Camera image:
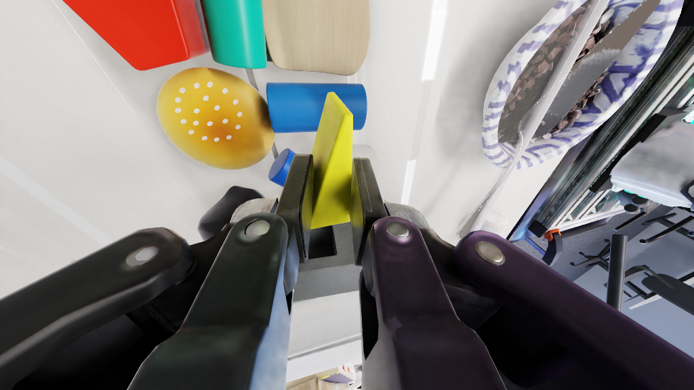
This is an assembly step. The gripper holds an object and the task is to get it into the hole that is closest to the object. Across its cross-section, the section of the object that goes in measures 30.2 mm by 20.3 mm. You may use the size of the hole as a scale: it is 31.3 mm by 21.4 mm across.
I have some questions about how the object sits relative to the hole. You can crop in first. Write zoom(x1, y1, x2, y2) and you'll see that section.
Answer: zoom(170, 70, 470, 370)
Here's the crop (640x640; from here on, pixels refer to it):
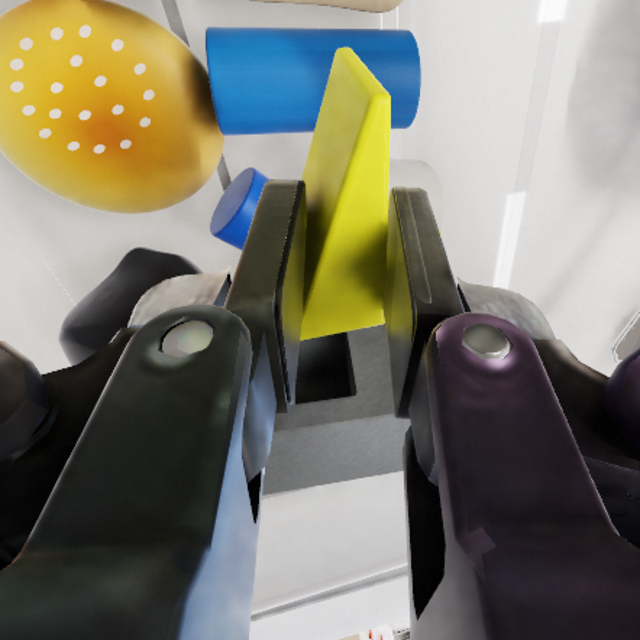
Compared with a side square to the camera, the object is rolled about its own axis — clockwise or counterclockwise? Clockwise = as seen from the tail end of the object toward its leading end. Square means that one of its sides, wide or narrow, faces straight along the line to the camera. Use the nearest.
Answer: counterclockwise
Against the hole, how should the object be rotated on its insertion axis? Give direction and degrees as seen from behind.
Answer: Clockwise 3.9°
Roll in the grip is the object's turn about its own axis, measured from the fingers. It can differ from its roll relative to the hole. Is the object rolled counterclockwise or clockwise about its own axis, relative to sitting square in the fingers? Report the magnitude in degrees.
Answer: counterclockwise, 10.6°
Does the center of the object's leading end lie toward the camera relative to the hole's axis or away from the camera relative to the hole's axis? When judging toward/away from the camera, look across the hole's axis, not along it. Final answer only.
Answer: toward
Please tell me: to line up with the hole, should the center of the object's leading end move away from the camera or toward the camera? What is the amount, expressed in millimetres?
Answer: away, 18 mm
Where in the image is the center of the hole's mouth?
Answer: [318, 360]
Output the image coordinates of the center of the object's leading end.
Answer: [328, 287]
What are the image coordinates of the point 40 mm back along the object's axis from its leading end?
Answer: [308, 114]
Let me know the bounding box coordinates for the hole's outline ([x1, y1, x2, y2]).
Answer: [285, 322, 357, 405]
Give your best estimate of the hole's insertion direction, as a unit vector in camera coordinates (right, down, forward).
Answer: [-0.01, 0.78, 0.63]
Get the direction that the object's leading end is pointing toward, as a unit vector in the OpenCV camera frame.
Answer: [0.01, 0.77, 0.64]
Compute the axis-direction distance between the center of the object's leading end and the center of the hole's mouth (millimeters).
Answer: 48 mm
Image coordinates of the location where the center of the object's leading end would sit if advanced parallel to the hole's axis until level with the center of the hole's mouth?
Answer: [338, 406]
